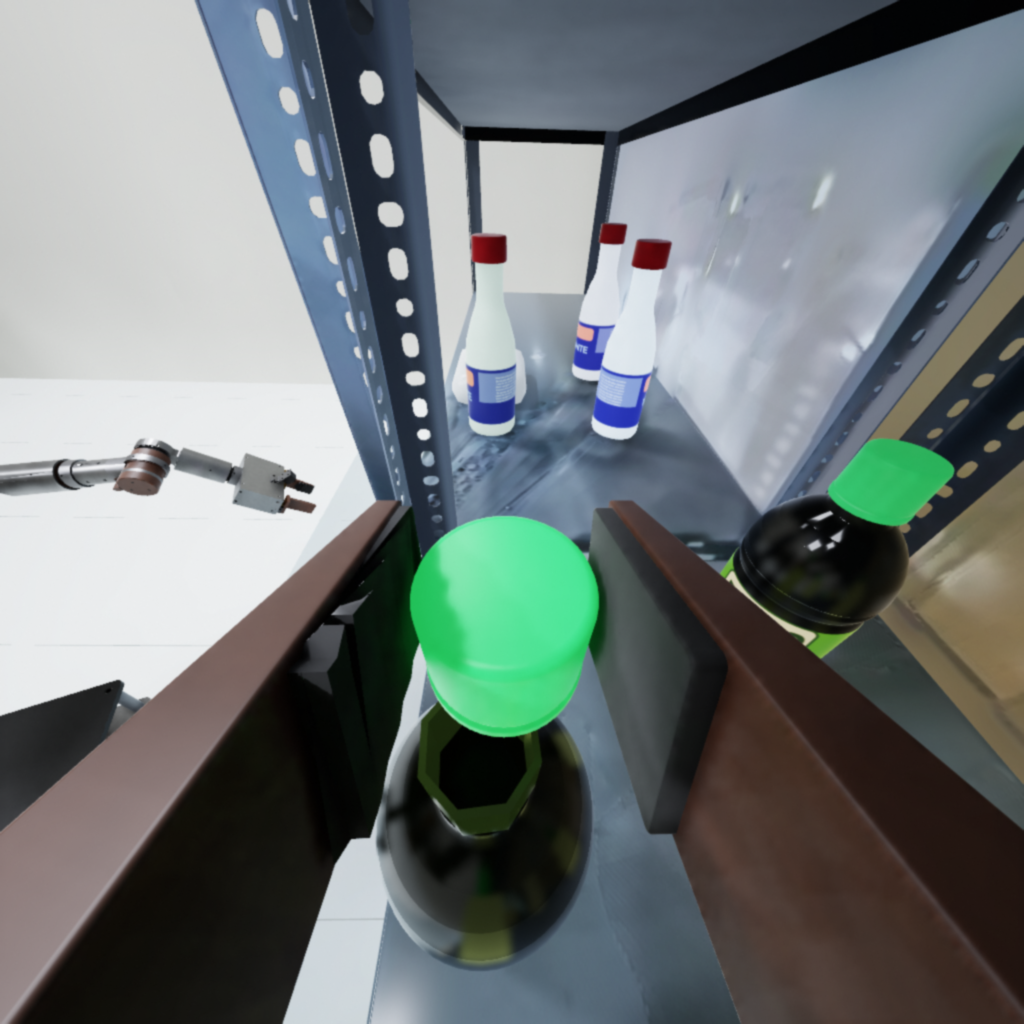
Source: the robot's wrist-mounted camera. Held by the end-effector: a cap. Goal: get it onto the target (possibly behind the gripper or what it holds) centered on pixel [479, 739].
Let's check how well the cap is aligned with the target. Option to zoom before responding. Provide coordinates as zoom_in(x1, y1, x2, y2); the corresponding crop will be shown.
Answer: zoom_in(280, 500, 650, 870)
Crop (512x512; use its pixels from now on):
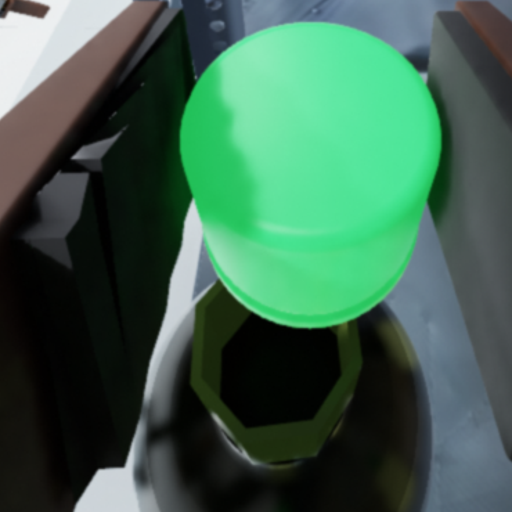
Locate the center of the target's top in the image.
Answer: [276, 331]
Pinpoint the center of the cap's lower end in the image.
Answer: [310, 208]
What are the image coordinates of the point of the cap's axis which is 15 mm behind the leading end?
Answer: [311, 156]
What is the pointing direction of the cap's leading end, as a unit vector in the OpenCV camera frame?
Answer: [-0.02, 0.70, 0.72]
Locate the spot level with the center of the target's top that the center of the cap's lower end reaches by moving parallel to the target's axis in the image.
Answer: [310, 242]
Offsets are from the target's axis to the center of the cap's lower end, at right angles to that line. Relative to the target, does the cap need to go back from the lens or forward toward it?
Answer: Forward toward the lens, 12.1 mm.
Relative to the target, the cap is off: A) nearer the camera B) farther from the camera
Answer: B
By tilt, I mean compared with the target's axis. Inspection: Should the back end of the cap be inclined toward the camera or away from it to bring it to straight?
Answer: The back end should be inclined 3.3° away from the camera.
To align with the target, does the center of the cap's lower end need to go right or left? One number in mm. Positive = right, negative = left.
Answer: -5.5
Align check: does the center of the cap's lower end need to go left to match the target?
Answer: yes
